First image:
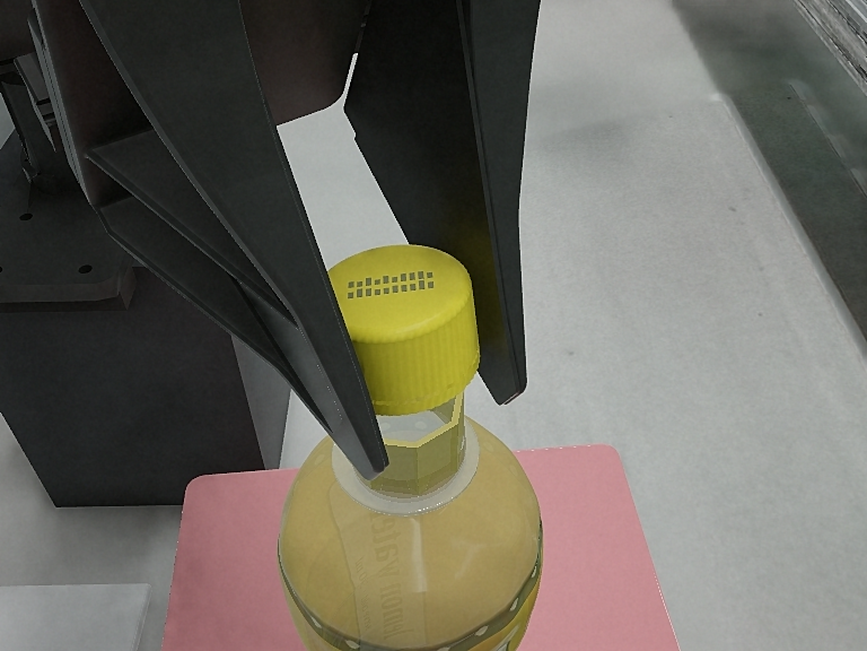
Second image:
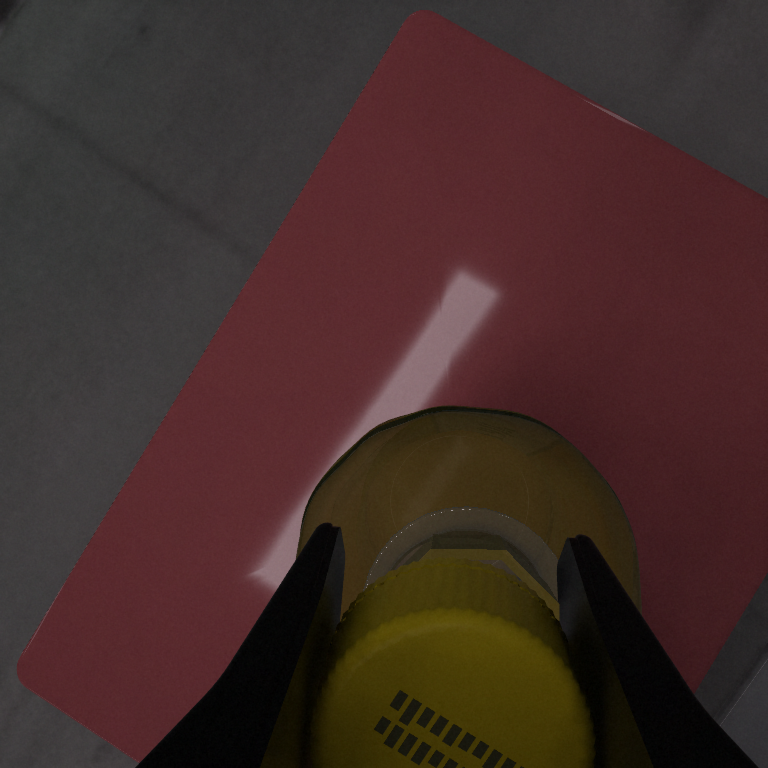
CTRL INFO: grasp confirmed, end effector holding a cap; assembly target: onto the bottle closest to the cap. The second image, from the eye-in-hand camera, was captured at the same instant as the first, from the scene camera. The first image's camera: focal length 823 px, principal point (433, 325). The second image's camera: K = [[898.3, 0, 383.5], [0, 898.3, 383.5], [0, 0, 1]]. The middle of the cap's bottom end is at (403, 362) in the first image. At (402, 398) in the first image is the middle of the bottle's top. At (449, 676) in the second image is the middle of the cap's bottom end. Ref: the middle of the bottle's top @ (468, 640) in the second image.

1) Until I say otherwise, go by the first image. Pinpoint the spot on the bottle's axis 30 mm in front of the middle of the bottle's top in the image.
(396, 290)
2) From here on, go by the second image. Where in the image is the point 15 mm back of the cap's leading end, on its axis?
(450, 732)
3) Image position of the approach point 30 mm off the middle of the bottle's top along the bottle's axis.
(473, 709)
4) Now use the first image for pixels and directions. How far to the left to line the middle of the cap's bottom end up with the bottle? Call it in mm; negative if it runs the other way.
0
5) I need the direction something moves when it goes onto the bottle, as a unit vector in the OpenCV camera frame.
[0.01, 0.72, 0.69]
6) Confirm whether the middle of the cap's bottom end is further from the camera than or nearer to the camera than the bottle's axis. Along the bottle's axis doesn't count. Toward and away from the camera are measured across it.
Further
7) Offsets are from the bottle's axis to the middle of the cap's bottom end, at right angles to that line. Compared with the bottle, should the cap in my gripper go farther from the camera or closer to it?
It should go closer to the camera.
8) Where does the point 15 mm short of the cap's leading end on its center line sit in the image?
(392, 304)
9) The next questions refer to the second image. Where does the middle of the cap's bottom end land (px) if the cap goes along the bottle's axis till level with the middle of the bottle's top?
(449, 663)
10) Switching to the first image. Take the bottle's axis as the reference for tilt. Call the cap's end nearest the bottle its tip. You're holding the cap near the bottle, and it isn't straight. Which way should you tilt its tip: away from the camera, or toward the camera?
away
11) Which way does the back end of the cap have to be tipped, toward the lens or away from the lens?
Toward the lens
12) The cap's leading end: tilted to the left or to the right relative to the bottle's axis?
Right
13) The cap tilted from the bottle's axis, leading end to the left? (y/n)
No
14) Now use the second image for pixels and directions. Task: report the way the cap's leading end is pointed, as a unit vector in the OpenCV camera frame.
[0.06, -0.10, 0.99]
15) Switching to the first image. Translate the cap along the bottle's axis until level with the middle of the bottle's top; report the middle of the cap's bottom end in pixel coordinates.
(404, 383)
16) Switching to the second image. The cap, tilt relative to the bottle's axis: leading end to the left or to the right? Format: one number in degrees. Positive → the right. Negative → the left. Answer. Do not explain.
-1
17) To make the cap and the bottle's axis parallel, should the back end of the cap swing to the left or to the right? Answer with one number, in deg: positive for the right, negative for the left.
-1
